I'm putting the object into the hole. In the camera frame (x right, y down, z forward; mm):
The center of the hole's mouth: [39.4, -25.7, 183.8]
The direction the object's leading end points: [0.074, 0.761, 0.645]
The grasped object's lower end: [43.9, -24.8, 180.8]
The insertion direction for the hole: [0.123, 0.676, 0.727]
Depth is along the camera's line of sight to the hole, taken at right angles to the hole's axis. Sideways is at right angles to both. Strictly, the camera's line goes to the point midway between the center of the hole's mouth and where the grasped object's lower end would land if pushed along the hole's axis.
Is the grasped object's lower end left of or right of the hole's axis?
right
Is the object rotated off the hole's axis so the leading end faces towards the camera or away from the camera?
towards
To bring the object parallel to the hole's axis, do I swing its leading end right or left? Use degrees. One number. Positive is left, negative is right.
-1
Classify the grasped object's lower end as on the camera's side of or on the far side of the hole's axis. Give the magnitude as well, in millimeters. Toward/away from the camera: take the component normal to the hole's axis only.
camera's side, 2 mm
